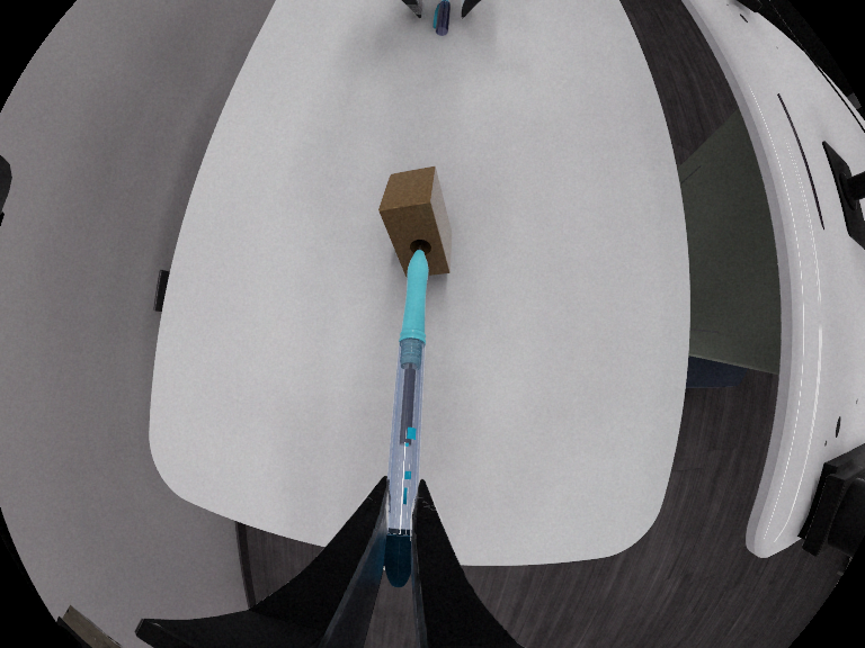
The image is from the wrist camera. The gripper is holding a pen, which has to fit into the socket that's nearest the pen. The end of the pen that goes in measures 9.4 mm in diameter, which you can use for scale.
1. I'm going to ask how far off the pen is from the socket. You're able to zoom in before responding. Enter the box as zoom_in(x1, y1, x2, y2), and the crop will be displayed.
zoom_in(350, 190, 480, 320)
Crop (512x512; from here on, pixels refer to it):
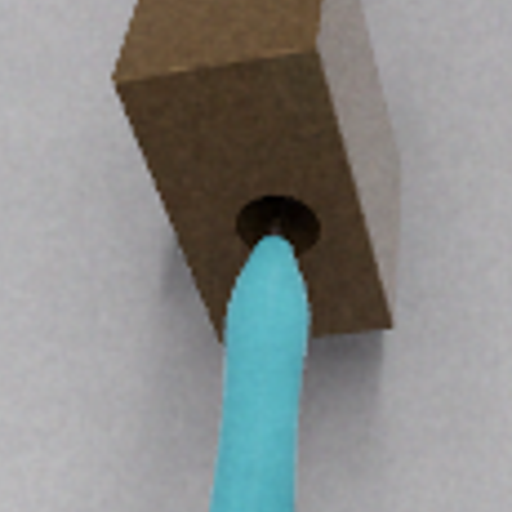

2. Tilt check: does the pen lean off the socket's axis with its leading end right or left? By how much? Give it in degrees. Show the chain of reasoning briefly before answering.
Leading end at (276, 220)
30 mm back along its center line: (260, 410)
If it were straight, that would be at (249, 404)
The difference has a component of 11.4 px right
At about 9.29 px/mm, that's 11.4 / 9.29 = 1.2 mm
Its tail end leans asin(1.2 / 30) = 2° that way, so its leading end points left
Answer: Left, 2°

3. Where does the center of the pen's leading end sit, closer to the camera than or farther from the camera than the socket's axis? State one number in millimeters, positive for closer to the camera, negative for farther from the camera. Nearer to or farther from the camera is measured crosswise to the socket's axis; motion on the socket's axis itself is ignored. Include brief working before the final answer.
Leading end at (276, 220), socket at (278, 227)
Gap along the axis ≈ 9.5 mm
Pushed straight in, it lands at (283, 171)
Its miss has a component of 56.0 px closer to the camera
Scale that way ≈ 5.77 px/mm
Offset = 56.0 / 5.77 = 9.7 mm
Answer: 9.7
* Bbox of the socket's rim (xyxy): [236, 195, 320, 258]
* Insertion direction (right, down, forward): [0.07, -0.81, 0.58]
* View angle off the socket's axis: 42°
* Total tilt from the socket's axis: 3°
